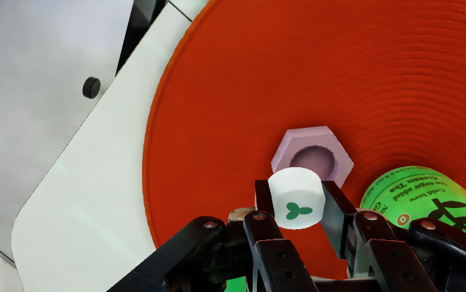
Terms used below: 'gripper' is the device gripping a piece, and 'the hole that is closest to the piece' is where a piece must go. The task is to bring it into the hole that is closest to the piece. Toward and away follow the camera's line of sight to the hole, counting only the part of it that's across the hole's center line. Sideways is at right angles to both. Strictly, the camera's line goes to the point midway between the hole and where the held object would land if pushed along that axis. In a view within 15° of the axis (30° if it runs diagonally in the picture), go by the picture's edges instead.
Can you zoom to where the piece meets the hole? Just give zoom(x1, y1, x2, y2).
zoom(160, 90, 350, 280)
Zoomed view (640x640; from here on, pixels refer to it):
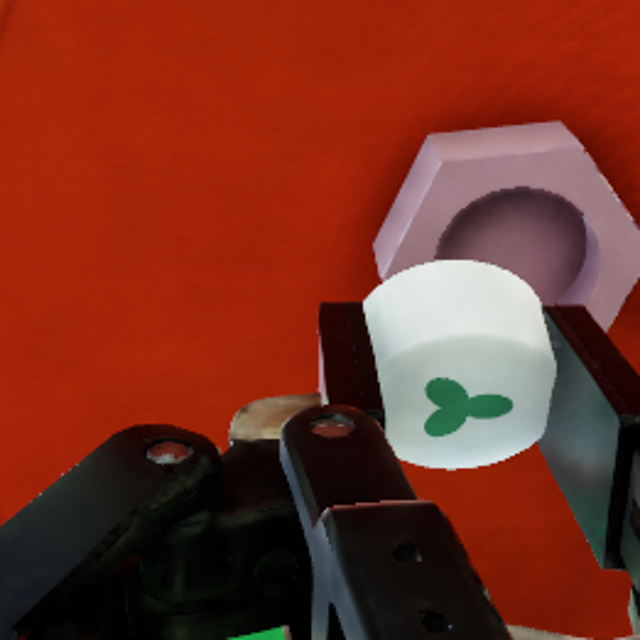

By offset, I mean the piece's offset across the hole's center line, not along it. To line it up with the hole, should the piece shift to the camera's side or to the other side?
the other side

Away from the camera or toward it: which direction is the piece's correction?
Away from the camera.

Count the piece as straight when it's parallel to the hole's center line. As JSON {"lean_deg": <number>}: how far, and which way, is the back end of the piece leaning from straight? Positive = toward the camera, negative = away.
{"lean_deg": -17.8}

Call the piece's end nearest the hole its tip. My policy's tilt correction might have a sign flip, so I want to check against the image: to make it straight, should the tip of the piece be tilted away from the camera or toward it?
The tip should be tilted away from the camera.

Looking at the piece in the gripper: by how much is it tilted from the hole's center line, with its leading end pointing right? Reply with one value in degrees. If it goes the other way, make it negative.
6.9

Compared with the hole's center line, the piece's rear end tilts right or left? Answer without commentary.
Left

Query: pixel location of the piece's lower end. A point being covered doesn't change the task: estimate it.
[446, 329]

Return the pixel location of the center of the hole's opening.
[516, 265]

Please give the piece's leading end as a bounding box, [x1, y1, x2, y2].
[350, 256, 543, 394]

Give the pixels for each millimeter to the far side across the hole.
4.7

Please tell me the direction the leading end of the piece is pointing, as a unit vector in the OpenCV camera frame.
[0.01, -0.60, 0.80]

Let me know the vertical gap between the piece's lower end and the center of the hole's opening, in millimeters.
39 mm

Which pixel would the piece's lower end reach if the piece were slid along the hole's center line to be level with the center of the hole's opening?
[417, 241]

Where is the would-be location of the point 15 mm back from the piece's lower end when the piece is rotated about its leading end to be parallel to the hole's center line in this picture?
[461, 373]
